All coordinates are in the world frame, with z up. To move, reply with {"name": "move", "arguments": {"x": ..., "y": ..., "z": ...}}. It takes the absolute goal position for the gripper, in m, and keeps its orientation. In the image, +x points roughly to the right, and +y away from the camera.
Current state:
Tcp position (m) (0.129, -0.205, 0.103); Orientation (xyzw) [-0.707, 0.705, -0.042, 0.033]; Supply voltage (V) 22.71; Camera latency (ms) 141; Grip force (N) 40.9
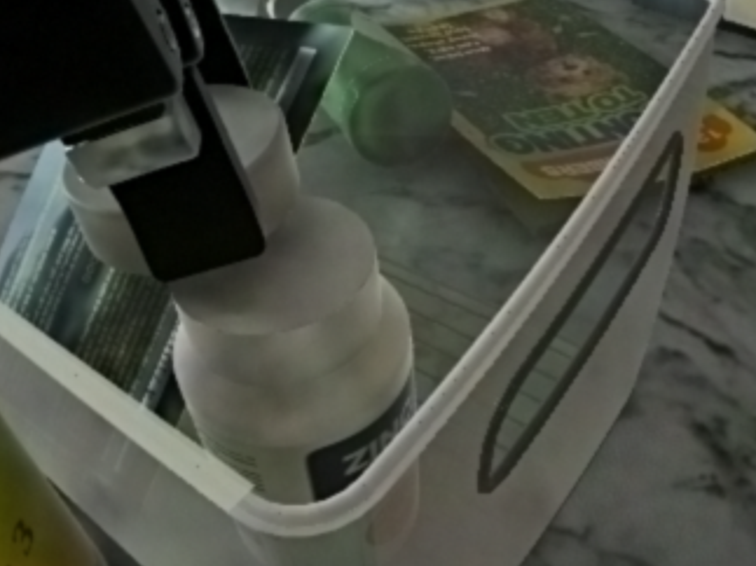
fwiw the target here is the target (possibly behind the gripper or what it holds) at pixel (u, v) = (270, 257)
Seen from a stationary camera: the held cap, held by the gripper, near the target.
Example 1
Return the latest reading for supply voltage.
22.71 V
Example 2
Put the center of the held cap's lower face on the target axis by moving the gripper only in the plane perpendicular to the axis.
{"name": "move", "arguments": {"x": 0.145, "y": -0.223, "z": 0.103}}
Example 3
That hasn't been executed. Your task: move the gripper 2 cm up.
{"name": "move", "arguments": {"x": 0.129, "y": -0.205, "z": 0.123}}
